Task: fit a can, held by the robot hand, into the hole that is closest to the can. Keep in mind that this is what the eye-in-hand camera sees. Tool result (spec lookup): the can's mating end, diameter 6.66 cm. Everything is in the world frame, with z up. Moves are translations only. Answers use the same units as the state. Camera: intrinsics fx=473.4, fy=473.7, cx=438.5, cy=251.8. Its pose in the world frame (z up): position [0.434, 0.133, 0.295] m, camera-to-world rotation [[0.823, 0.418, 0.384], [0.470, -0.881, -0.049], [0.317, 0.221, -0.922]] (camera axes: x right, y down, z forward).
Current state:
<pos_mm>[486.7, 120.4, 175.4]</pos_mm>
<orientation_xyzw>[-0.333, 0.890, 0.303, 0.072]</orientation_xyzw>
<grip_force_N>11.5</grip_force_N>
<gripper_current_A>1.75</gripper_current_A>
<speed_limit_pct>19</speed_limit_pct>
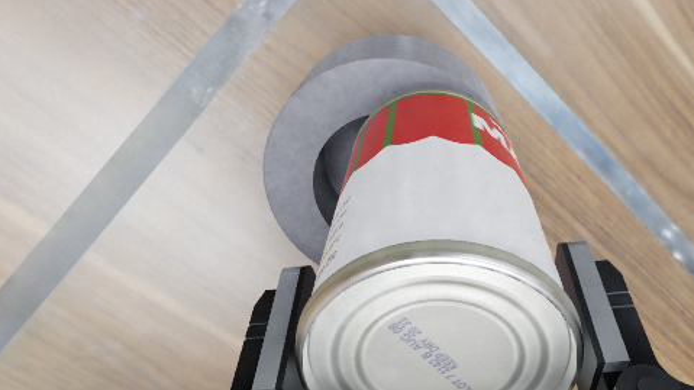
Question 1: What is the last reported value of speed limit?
19%
